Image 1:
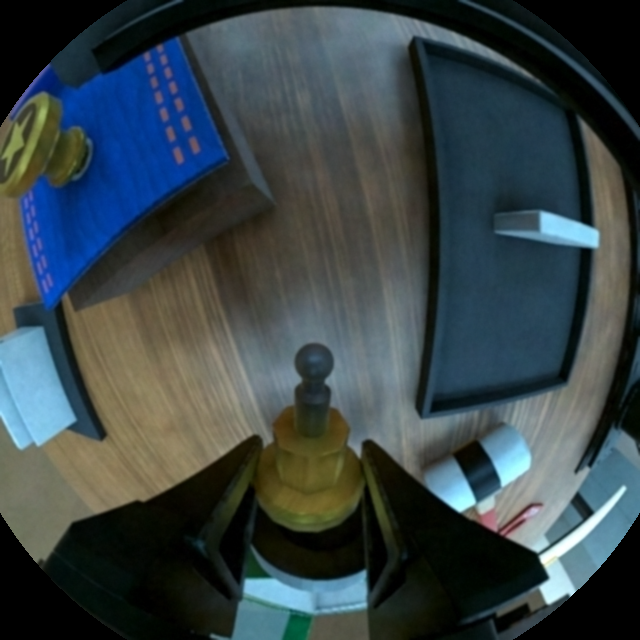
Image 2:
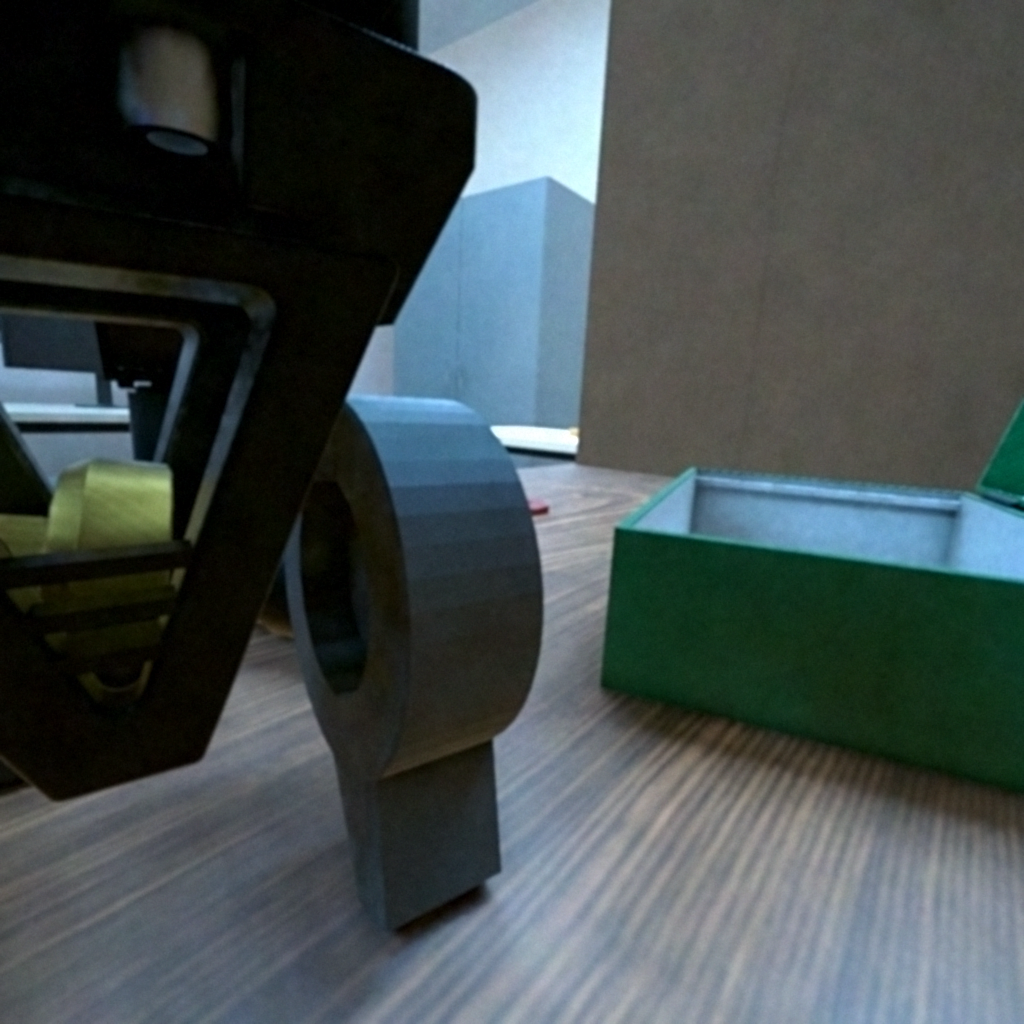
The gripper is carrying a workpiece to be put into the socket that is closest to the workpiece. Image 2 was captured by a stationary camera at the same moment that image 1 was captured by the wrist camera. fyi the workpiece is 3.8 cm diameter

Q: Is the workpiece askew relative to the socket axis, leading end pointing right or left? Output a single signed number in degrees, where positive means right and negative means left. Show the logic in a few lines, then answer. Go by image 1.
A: Leading end at (308, 484)
50 mm back along its center line: (313, 381)
If it were straight, that would be at (311, 365)
The difference has a component of 3.2 px right
At about 4.05 px/mm, that's 3.2 / 4.05 = 0.8 mm
Its rear end leans asin(0.8 / 50) = 1° that way, so its leading end points left
Final answer: -1
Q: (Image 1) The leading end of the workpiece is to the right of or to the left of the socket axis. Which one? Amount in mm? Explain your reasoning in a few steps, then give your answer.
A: Leading end at (308, 484), socket at (321, 511)
Gap along the axis ≈ 26.8 mm
Pushed straight in, it lands at (307, 518)
Its miss has a component of 13.0 px left
Scale that way ≈ 2.3 px/mm
Offset = 13.0 / 2.3 = 5.7 mm
Final answer: Left, 5.7 mm
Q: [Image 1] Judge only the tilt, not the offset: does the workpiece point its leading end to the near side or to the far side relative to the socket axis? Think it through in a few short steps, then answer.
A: Leading end at (308, 484)
50 mm back along its center line: (313, 381)
If it were straight, that would be at (311, 365)
The difference has a component of 14.2 px to the near side
At about 1.91 px/mm, that's 14.2 / 1.91 = 7.4 mm
Its rear end leans asin(7.4 / 50) = 9° that way, so its leading end points to the far side
Final answer: Far side
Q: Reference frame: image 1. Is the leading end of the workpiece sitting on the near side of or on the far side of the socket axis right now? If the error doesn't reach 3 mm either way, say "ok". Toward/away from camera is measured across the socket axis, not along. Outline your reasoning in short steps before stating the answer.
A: Image 1: leading end at (308, 484), socket at (321, 511)
Image 2: leading end at (155, 596), socket at (328, 584)
Let g be the gap along the axis, d the offset away from image 1's camera, and s the offset to the right in image 1
s ≈ -5.6 mm
In image 1 it looks 10.1 mm out along the axis: 0.51 g + 0.86 d + 0.04 s = 10.1
In image 2 it looks 23.9 mm out along the axis: 0.96 g + 0.1 d + 0.25 s = 23.9
Solving: g = 26.8 mm, d = -3.9 mm
Final answer: Near side
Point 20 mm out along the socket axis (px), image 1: (323, 487)
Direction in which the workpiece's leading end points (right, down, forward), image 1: [-0.05, 0.90, 0.42]
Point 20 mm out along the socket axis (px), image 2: (204, 602)
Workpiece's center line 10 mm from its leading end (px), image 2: (68, 597)
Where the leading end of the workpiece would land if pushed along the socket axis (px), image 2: (338, 573)
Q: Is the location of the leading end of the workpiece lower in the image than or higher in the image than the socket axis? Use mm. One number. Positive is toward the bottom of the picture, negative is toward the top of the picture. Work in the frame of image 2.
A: -1.8
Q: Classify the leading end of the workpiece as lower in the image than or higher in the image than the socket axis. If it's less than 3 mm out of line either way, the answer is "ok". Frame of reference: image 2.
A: ok
